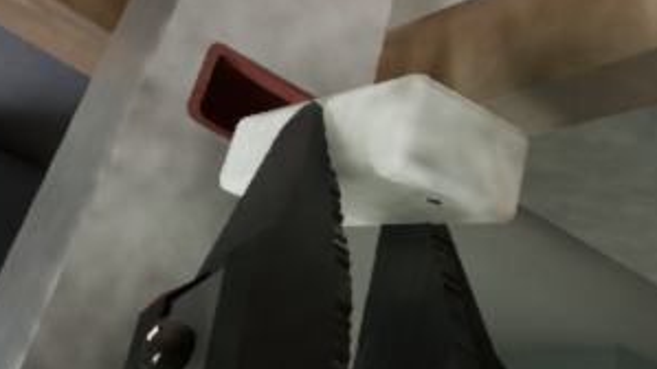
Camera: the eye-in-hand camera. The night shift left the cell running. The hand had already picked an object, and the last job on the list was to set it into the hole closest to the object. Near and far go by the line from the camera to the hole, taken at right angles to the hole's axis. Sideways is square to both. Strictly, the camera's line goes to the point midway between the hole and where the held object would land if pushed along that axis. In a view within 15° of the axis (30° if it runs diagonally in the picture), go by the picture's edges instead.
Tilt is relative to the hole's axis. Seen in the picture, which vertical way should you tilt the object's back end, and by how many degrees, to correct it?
Up, 8°
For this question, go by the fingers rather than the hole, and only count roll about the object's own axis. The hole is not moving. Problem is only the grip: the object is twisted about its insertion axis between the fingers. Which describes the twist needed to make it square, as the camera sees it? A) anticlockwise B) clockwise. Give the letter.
B
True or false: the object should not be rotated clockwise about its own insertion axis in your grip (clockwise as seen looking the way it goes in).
False
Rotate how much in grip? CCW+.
-10°
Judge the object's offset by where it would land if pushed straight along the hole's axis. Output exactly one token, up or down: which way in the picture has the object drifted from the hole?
down
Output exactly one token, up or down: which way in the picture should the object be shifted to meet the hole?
up
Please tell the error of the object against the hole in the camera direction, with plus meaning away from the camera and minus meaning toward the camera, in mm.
-9.9 mm
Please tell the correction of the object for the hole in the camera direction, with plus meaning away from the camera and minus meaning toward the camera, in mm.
+9.9 mm
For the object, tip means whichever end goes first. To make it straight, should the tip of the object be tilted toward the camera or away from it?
The tip should be tilted 7° toward the camera.
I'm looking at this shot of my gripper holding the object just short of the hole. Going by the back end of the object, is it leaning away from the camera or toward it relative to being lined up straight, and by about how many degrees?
Toward the camera, 7°
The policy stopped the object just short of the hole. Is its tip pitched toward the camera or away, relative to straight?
Its tip is pitched away from the camera.
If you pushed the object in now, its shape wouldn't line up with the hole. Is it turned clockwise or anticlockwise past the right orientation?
It's turned anticlockwise past it.
